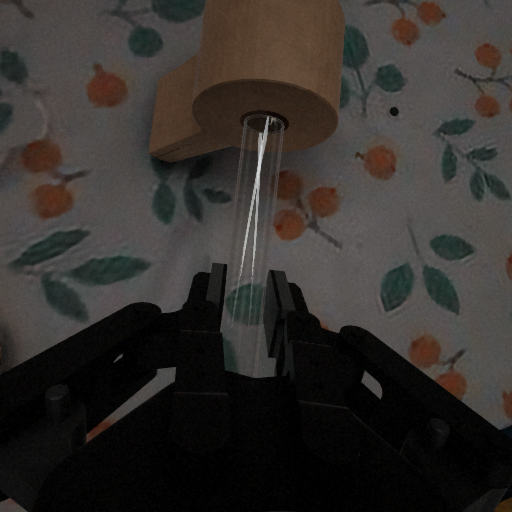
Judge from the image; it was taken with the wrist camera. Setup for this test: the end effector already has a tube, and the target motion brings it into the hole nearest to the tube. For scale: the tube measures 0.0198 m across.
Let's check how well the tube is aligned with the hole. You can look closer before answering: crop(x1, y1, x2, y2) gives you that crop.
crop(160, 100, 390, 330)
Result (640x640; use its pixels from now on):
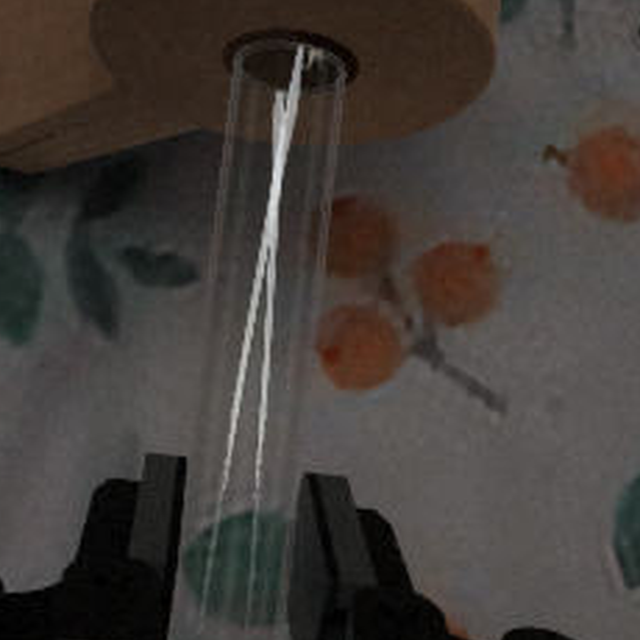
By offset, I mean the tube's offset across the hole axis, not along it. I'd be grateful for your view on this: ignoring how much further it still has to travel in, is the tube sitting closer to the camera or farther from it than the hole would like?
closer
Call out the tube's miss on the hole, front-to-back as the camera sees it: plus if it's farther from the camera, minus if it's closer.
-2 mm
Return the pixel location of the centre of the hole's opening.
(290, 64)
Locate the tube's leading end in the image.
(290, 66)
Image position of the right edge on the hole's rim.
(358, 71)
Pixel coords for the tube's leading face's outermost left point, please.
(233, 59)
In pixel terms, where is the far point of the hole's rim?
(287, 95)
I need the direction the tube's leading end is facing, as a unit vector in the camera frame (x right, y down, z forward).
[0.11, -0.99, 0.11]
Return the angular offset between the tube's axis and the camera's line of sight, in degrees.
65
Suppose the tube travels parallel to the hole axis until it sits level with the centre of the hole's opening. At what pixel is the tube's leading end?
(290, 59)
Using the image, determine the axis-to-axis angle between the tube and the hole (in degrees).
2
